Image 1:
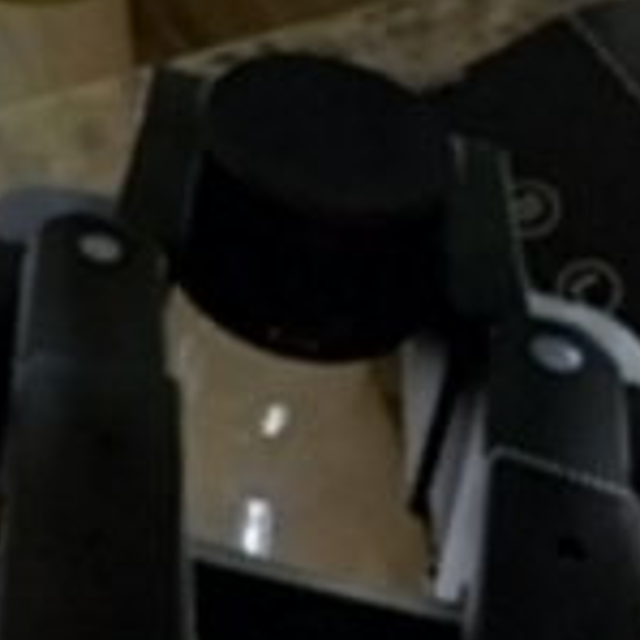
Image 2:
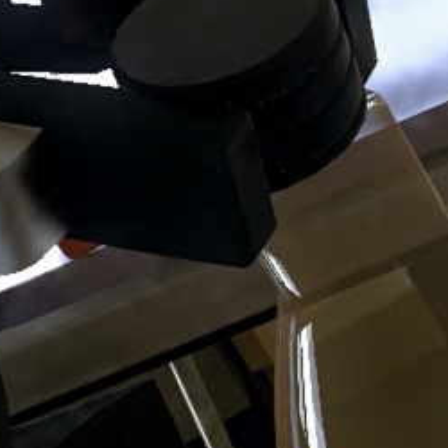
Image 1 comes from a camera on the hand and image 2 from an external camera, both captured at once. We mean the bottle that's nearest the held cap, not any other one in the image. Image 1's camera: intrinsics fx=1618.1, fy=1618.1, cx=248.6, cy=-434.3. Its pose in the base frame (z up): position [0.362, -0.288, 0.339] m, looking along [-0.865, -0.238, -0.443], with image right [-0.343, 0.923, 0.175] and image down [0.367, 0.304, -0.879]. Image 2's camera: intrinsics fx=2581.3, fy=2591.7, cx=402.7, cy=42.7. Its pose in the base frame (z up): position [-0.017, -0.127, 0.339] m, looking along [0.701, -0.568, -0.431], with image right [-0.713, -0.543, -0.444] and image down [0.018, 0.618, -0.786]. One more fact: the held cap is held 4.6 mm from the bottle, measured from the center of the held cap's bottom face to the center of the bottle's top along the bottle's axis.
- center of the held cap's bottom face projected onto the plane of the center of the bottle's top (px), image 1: (288, 294)
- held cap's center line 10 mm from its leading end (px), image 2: (236, 70)
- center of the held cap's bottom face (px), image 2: (260, 130)
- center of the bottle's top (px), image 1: (281, 265)
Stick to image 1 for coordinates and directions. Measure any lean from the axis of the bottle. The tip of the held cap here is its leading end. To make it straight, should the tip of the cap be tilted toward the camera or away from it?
The tip should be tilted 12° away from the camera.
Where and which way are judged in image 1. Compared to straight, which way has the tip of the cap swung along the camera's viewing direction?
Toward the camera
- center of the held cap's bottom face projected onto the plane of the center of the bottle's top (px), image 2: (276, 158)
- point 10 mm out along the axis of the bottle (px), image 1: (297, 203)
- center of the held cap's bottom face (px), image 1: (296, 265)
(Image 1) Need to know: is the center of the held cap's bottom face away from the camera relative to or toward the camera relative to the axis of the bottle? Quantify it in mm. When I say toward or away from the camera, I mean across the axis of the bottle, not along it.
3 mm toward
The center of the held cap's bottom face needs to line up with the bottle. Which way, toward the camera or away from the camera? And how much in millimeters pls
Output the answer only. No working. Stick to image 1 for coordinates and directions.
3 mm away
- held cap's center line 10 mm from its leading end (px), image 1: (315, 189)
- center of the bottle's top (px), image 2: (302, 148)
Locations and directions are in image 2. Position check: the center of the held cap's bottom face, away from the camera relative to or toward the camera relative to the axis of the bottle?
away
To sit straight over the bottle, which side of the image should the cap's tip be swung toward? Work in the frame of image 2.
Right
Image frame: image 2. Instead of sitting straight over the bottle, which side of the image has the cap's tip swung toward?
Left
